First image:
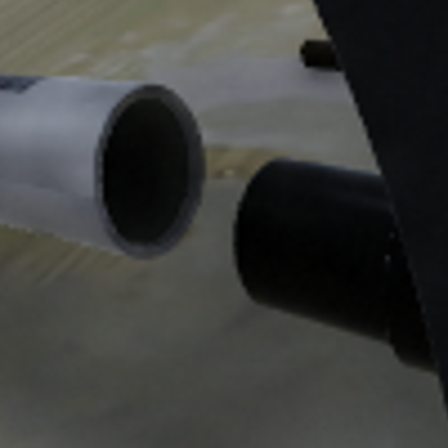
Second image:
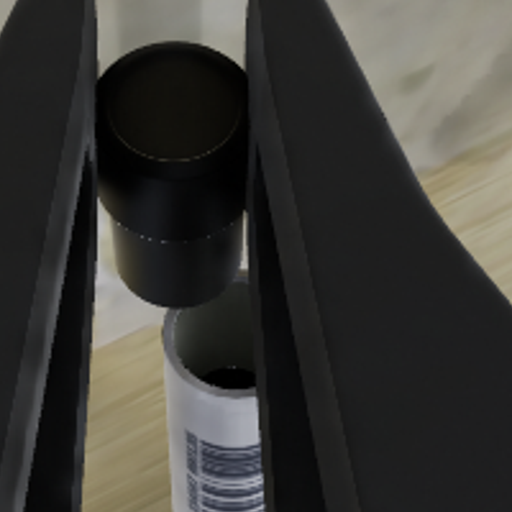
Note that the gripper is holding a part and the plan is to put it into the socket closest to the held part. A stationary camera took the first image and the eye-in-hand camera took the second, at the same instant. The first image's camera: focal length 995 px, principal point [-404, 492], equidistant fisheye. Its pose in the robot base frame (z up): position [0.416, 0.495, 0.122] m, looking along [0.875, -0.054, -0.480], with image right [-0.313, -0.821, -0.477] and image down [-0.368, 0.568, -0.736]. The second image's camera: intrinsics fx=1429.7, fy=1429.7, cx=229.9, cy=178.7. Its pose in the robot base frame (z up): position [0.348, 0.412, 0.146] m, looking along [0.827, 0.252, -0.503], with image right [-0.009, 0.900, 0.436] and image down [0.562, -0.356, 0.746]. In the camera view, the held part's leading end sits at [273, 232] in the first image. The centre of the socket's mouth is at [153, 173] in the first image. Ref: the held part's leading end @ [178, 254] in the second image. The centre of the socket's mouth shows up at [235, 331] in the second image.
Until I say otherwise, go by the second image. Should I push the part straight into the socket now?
Not yet. Shift the part 5.3 mm to the right and 3.4 mm nearer to the camera. Then slide it straight in.
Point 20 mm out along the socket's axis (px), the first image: [367, 219]
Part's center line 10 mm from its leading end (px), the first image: [379, 257]
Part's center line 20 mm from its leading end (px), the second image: [174, 132]
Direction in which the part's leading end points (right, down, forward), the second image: [-0.02, 0.53, 0.84]
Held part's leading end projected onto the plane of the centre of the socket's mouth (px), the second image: [180, 300]
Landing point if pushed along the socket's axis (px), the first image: [192, 213]
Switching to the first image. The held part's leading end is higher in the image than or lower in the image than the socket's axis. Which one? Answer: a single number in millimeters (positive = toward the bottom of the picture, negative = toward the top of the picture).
2.6
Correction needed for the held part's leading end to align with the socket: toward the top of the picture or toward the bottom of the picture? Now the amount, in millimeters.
Up, 2.6 mm
